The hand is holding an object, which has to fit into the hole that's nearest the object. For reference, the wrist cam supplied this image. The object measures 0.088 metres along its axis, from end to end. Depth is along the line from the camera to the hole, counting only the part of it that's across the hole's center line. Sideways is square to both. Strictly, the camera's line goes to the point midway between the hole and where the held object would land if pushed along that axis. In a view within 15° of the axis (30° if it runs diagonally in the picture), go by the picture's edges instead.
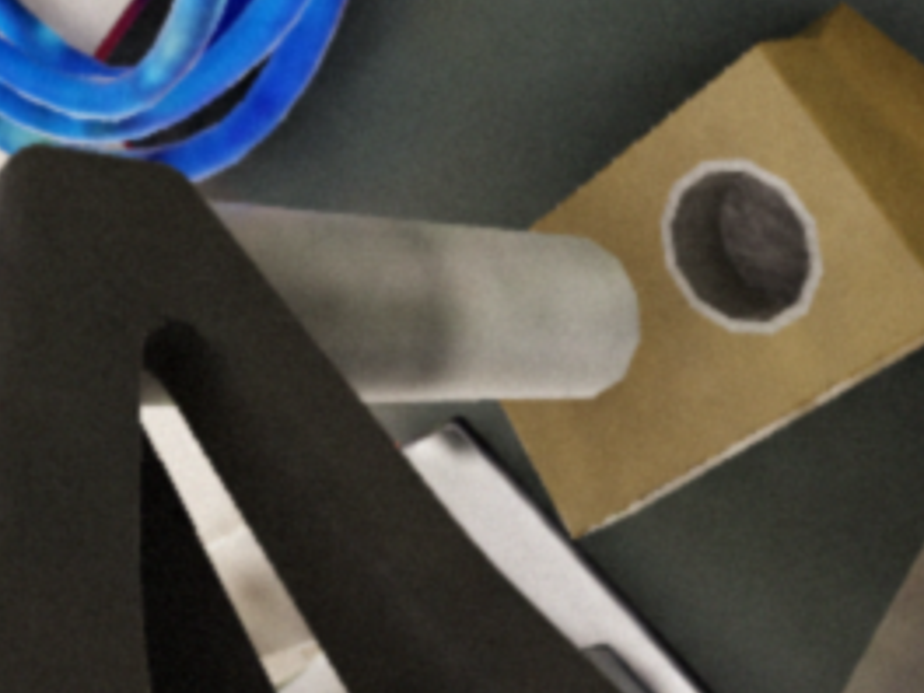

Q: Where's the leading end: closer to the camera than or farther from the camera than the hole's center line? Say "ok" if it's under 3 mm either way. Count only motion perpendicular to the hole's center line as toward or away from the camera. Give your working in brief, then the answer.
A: Leading end at (585, 315), hole at (737, 245)
Gap along the axis ≈ 21.7 mm
Pushed straight in, it lands at (701, 283)
Its miss has a component of 46.9 px farther from the camera
Scale that way ≈ 7.96 px/mm
Offset = 46.9 / 7.96 = 5.9 mm
Answer: farther

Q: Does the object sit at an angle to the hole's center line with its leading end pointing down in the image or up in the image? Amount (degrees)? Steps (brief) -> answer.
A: Leading end at (585, 315)
30 mm back along its center line: (377, 307)
If it were straight, that would be at (379, 371)
The difference has a component of 62.7 px up in the image
At about 12.11 px/mm, that's 62.7 / 12.11 = 5.2 mm
Its back end leans asin(5.2 / 30) = 10° that way, so its leading end points down in the image
Answer: down, 10 degrees
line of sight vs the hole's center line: 31 degrees
